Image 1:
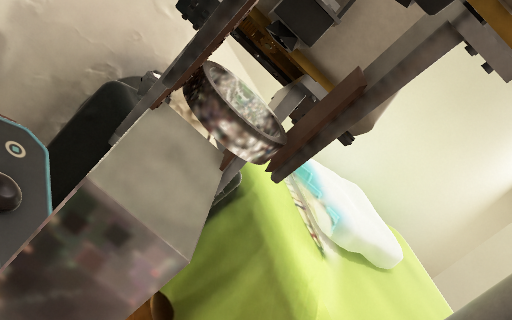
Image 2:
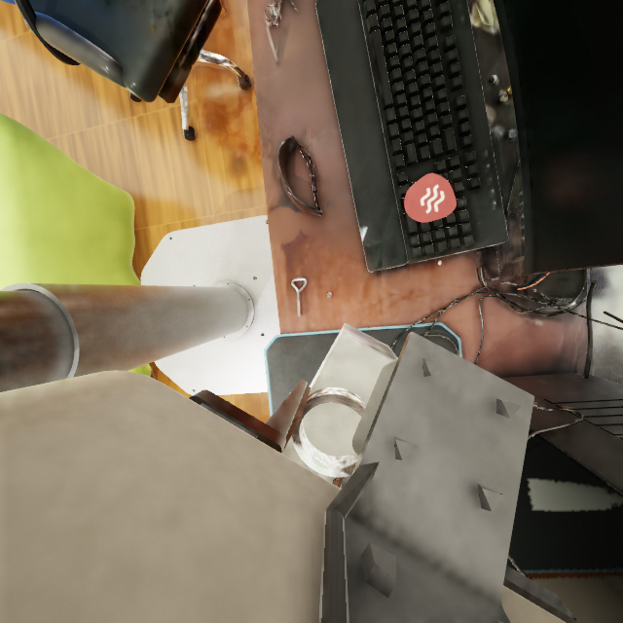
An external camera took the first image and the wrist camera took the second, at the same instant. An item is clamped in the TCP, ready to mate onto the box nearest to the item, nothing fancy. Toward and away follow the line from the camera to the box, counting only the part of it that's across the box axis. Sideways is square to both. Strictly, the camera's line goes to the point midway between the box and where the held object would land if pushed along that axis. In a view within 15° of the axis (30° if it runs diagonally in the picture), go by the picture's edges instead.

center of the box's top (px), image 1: (173, 164)
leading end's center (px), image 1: (225, 122)
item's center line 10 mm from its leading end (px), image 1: (243, 105)
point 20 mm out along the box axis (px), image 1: (205, 132)
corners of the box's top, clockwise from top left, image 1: (160, 95), (229, 158), (193, 264), (85, 173)
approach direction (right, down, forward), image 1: [-0.69, 0.64, 0.32]
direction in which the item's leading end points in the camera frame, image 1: [-0.68, 0.66, 0.31]
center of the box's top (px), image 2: (337, 412)
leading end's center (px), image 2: (334, 425)
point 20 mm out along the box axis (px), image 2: (335, 426)
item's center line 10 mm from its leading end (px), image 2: (333, 435)
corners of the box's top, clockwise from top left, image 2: (341, 332), (406, 368), (334, 487), (275, 451)
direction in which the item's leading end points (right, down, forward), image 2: [0.15, -0.10, 0.98]
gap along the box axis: 31 mm
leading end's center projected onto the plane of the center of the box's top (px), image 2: (338, 403)
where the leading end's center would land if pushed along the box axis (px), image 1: (174, 173)

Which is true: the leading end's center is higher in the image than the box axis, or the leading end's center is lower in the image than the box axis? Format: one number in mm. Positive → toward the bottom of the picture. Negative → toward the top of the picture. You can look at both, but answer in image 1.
3

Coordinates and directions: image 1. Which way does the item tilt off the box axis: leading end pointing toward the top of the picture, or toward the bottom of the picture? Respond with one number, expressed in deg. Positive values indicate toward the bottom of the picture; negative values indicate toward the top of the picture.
1.1

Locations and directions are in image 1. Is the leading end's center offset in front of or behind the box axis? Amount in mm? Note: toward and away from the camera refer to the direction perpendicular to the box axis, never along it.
6 mm in front
